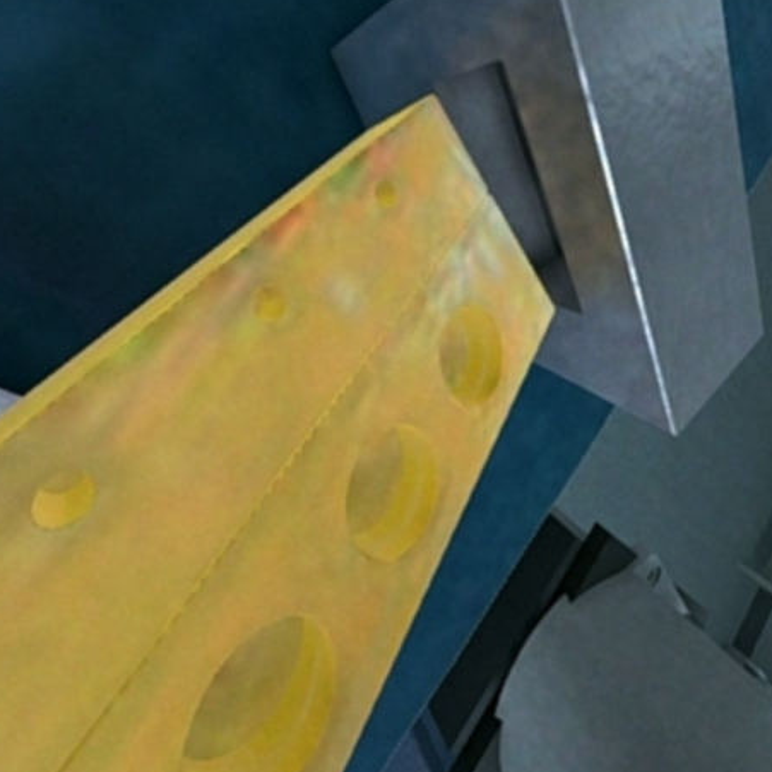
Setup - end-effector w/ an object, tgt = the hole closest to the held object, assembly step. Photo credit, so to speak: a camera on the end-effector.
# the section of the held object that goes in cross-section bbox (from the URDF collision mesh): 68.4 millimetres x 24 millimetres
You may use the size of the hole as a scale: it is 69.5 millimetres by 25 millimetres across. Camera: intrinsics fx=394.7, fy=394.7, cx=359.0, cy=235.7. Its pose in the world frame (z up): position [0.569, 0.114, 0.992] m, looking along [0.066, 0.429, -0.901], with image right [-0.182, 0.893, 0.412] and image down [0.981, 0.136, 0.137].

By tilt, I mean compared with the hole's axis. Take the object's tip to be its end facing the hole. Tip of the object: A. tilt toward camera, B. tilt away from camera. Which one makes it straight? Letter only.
A
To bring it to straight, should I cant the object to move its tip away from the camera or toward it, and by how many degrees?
Tip toward the camera, 15°
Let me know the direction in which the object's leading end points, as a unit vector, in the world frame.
[-0.66, 0.67, -0.33]
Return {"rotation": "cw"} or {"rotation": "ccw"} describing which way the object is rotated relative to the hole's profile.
{"rotation": "ccw"}
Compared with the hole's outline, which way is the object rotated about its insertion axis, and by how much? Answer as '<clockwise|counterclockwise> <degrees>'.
counterclockwise 6
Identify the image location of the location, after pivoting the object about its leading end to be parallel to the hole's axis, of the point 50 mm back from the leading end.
(314, 324)
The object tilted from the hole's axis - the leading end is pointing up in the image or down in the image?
Up
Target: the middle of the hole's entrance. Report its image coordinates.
(508, 199)
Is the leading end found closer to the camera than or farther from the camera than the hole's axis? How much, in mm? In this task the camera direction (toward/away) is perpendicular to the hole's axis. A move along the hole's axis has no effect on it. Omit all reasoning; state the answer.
Farther, 7.5 mm
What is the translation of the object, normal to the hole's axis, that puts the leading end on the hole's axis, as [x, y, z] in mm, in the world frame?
[-0.8, -0.7, 7.9]
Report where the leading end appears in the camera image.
(463, 218)
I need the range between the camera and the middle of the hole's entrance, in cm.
11.3 cm
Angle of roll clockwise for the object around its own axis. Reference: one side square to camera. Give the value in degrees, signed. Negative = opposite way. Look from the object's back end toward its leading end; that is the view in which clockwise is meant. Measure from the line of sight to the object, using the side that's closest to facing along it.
32
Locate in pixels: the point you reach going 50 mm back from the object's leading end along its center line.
(357, 356)
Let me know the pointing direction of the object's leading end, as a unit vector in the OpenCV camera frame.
[0.59, -0.60, 0.54]
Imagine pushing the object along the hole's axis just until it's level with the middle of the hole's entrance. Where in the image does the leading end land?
(488, 201)
